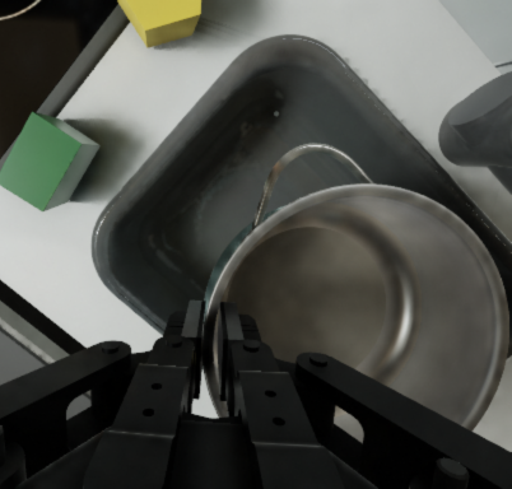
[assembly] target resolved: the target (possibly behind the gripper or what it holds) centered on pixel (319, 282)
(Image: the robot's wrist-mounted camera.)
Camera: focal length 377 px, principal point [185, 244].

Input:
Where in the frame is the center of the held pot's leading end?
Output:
[306, 308]

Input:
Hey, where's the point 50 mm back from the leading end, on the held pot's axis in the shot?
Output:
[356, 341]

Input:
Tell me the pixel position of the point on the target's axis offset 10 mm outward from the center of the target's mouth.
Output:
[325, 288]

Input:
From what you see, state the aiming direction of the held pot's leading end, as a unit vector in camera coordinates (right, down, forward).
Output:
[-0.07, -0.09, 0.99]

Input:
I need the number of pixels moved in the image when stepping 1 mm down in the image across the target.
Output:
1.6

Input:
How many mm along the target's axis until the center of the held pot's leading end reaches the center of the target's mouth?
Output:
25.4 mm

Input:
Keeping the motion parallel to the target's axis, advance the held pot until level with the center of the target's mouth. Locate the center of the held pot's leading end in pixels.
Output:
[294, 291]

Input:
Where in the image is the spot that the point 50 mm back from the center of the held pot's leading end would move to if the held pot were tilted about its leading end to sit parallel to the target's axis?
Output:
[344, 359]

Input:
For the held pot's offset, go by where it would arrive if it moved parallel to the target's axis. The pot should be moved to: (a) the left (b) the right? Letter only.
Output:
b

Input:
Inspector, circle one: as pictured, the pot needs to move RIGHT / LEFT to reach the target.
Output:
Right

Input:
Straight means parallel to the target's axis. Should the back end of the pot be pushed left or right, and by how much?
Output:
Left, 4.8°

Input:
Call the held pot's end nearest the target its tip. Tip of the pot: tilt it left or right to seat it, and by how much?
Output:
Right by 4.8°

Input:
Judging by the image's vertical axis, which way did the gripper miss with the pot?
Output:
Down

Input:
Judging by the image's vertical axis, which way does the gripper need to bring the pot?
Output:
Up

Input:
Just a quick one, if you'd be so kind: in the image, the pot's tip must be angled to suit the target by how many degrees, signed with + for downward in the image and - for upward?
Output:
-8.2°
